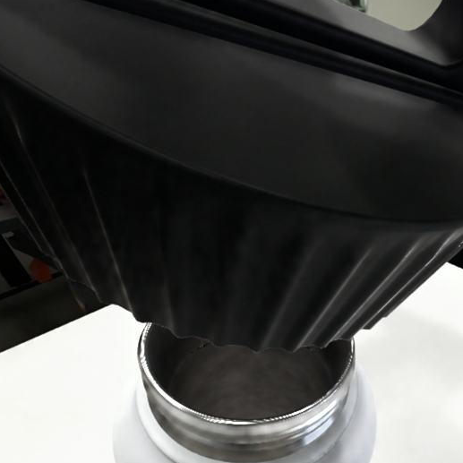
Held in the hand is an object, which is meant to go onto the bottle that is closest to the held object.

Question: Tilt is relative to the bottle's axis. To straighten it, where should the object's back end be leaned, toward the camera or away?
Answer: It should be leaned away from the camera.
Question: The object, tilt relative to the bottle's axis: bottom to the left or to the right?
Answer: left
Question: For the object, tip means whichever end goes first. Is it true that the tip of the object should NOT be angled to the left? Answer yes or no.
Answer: yes
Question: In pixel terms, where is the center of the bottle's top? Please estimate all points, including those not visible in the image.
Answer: [253, 330]
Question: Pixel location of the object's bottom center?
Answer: [253, 191]
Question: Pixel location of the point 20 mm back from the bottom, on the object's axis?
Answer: [279, 55]
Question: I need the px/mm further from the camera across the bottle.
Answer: 2.5
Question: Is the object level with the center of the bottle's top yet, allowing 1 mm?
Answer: no
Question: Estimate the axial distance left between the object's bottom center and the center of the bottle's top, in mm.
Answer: 36 mm
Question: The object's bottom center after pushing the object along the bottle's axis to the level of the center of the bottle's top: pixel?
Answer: [254, 330]
